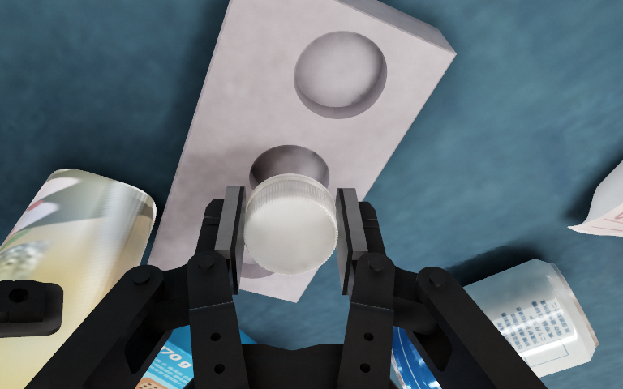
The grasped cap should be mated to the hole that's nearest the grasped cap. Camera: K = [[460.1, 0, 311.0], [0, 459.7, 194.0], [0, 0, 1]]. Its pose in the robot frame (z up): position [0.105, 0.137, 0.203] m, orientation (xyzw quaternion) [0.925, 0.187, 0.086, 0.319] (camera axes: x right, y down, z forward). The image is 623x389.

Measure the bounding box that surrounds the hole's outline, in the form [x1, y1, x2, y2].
[249, 145, 329, 209]

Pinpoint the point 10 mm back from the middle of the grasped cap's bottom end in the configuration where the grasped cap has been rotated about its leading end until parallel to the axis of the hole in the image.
(290, 231)

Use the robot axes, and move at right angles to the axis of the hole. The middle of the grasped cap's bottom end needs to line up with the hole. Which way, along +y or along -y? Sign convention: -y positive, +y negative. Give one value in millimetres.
5

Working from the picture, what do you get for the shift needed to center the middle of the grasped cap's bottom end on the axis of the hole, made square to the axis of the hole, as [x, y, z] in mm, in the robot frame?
[1.9, -5.4, 0.0]

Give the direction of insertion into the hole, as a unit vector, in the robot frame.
[0.00, 0.00, -1.00]

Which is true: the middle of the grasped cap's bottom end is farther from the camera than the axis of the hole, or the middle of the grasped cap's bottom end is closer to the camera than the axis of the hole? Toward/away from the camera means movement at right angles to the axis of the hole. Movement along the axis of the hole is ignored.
closer

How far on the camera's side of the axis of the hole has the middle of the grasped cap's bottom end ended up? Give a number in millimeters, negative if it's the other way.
6

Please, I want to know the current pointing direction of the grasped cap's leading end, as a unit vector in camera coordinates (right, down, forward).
[-0.05, -0.46, 0.89]

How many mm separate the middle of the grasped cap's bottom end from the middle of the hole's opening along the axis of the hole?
32 mm

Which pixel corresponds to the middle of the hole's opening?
(289, 178)

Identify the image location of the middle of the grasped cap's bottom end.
(290, 214)

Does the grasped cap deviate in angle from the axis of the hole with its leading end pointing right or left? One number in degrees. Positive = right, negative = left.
-0.4

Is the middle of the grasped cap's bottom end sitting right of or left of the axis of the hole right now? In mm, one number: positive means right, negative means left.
0

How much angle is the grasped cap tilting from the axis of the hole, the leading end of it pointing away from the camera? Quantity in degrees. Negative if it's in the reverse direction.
11.2

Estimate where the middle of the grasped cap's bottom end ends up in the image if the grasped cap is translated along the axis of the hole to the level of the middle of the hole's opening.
(290, 168)

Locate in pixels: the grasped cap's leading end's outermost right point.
(335, 213)

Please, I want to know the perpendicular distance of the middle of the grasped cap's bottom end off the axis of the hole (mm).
6
